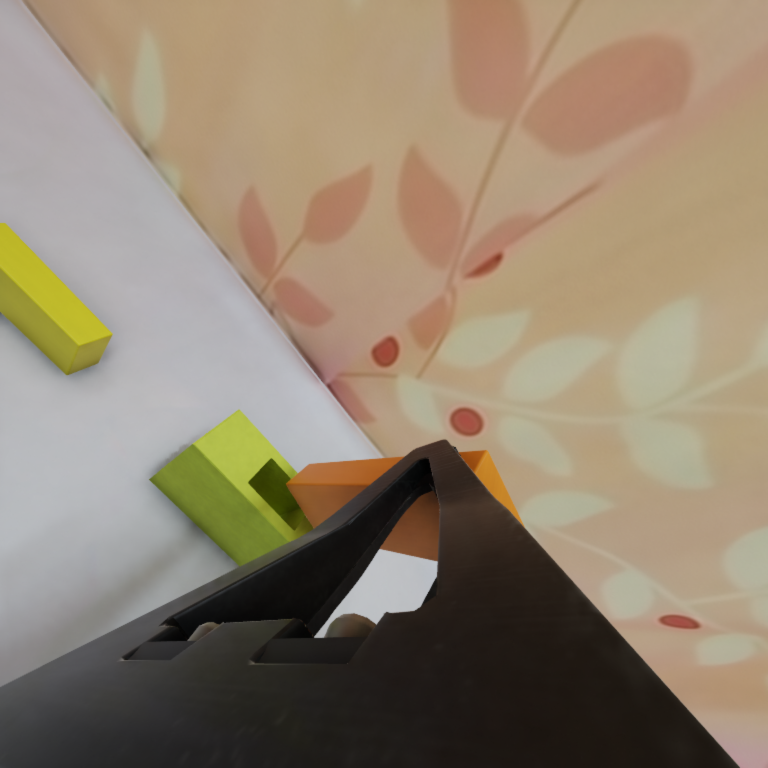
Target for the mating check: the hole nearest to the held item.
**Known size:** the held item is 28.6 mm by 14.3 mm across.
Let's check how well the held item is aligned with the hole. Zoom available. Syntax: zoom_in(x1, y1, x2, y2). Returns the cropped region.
zoom_in(200, 330, 480, 610)
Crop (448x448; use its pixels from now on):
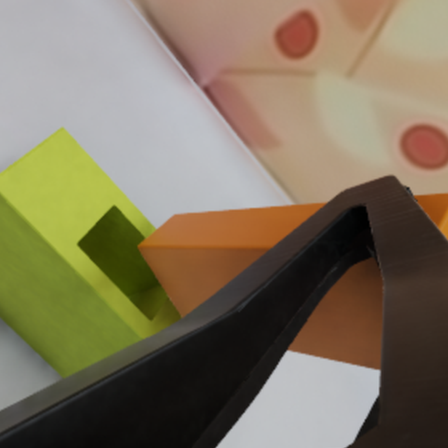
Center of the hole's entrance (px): (132, 261)
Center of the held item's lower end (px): (181, 270)
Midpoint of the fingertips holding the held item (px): (413, 274)
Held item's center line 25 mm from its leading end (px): (236, 274)
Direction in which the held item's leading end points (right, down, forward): [-0.69, 0.22, 0.69]
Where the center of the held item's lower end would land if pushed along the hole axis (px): (155, 280)
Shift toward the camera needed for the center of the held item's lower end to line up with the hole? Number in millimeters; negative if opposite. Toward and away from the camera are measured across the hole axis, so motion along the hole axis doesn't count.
5.5
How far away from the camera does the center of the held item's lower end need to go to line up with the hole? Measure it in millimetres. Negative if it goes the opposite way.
-5.5
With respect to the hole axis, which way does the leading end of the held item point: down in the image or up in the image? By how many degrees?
Up, 12°
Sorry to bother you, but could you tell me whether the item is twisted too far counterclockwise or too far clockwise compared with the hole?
Clockwise
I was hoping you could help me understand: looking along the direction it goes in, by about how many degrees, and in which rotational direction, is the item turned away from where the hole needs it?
7° clockwise
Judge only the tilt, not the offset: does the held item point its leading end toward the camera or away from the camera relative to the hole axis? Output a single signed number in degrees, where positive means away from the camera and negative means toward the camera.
9
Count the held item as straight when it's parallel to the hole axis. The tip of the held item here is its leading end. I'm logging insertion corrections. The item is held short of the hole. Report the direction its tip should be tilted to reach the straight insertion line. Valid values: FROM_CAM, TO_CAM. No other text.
TO_CAM
